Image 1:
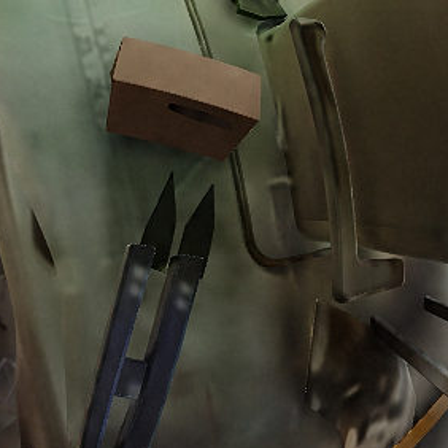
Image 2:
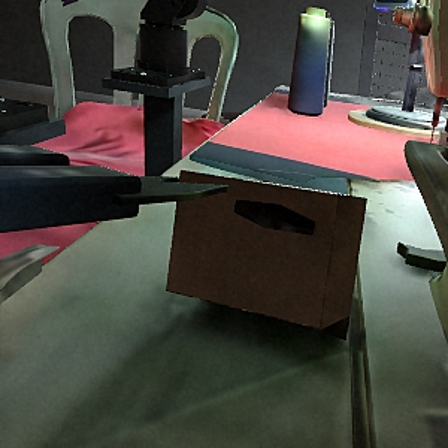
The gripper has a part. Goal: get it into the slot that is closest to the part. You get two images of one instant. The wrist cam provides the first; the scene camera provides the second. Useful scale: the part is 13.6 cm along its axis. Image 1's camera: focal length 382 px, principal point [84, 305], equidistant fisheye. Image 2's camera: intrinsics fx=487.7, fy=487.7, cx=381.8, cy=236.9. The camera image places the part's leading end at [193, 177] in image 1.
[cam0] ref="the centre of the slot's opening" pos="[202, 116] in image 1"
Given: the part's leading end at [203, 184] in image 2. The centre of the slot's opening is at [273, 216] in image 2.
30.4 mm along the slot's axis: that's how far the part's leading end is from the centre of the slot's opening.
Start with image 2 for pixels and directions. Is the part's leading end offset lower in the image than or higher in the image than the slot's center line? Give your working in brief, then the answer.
Leading end at [203, 184], slot at [273, 216]
Gap along the axis ≈ 30.4 mm
Pushed straight in, it lands at [270, 191]
Its miss has a component of 24.3 px up in the image
Scale that way ≈ 3.38 px/mm
Offset = 24.3 / 3.38 = 7.2 mm
Answer: higher
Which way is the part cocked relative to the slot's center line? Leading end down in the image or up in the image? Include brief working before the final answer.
Leading end at [203, 184]
30 mm back along its center line: [86, 189]
If it were straight, that would be at [92, 171]
The difference has a component of 18.6 px down in the image
At about 5.58 px/mm, that's 18.6 / 5.58 = 3.3 mm
Its rear end leans asin(3.3 / 30) = 6° that way, so its leading end points up in the image
Answer: up
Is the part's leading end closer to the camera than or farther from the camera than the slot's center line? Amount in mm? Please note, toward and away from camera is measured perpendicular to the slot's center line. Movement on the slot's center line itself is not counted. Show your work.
Image 2: leading end at [203, 184], slot at [273, 216]
Image 1: leading end at [193, 177], slot at [202, 116]
Let g be the gap along the axis, d the offset away from image 2's camera, and s the offset downward in image 2
s ≈ -7.2 mm
In image 2 it looks 16.4 mm out along the axis: 0.51 g + 0.86 d + 0.04 s = 16.4
In image 1 it looks 20.8 mm out along the axis: 0.82 g - 0.08 d + 0.57 s = 20.8
Solving: g = 30.5 mm, d = 1.3 mm
Answer: 1.3 mm farther
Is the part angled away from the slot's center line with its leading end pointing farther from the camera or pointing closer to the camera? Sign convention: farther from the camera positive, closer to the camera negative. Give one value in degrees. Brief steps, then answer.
Leading end at [203, 184]
30 mm back along its center line: [86, 189]
If it were straight, that would be at [92, 171]
The difference has a component of 6.4 px farther from the camera
At about 4.26 px/mm, that's 6.4 / 4.26 = 1.5 mm
Its rear end leans asin(1.5 / 30) = 3° that way, so its leading end points closer to the camera
Answer: -3
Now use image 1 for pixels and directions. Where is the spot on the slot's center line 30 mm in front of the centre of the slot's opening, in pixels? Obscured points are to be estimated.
[192, 185]
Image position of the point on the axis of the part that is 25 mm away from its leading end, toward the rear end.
[176, 248]
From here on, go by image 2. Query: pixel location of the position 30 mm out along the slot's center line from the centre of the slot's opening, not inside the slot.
[207, 214]
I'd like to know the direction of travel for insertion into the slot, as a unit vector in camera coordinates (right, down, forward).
[0.31, -0.03, 0.95]
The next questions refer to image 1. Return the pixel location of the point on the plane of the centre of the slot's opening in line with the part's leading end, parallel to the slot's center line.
[202, 105]
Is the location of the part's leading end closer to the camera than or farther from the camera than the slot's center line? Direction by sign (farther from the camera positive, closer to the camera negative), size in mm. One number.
-7.3
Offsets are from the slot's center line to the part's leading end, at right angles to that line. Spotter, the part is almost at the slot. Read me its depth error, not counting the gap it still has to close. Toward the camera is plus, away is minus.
+7.3 mm
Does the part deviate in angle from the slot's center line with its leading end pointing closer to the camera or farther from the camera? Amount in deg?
6° closer
